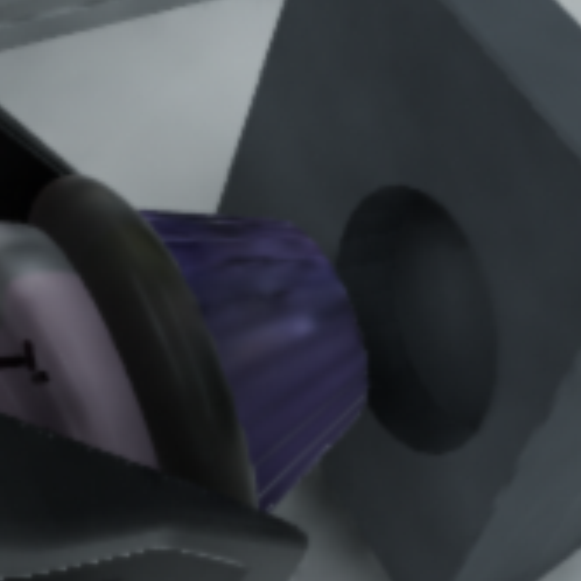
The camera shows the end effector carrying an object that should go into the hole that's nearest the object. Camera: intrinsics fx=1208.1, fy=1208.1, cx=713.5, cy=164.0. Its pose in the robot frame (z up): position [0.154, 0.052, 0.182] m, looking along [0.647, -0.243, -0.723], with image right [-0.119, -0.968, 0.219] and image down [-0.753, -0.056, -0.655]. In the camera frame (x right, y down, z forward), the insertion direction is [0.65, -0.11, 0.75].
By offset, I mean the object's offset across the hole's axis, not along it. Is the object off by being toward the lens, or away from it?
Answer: Toward the lens, 3.6 mm.
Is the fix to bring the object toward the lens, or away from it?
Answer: Away from the lens, 3.6 mm.
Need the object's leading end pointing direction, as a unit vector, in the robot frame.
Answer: [0.53, -0.84, -0.09]
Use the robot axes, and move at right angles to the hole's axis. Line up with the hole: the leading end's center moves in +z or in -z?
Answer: -z
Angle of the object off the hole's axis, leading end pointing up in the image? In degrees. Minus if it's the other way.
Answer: +8.5
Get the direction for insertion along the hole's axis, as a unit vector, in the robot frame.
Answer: [0.49, -0.81, -0.33]
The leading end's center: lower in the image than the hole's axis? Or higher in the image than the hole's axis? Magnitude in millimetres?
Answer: higher, 3.4 mm
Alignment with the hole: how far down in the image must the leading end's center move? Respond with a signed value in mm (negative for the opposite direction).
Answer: +3.4
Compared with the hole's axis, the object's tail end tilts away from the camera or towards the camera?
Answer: away
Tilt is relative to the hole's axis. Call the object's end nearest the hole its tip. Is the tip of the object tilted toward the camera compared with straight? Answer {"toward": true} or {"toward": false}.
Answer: {"toward": true}
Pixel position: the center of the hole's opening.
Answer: (410, 320)
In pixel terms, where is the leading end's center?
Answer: (320, 317)
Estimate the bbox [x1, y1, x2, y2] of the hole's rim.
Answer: [334, 184, 498, 455]
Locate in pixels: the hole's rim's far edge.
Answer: (339, 336)
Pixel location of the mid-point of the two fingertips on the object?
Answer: (199, 386)
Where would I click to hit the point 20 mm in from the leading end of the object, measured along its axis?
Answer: (175, 374)
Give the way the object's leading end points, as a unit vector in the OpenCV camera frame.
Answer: [0.73, -0.29, 0.61]
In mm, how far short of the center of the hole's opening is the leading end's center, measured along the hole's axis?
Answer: 16.3 mm
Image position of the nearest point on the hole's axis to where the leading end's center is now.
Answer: (313, 344)
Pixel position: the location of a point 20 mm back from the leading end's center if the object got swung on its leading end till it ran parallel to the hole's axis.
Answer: (179, 349)
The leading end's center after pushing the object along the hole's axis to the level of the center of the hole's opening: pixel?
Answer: (418, 295)
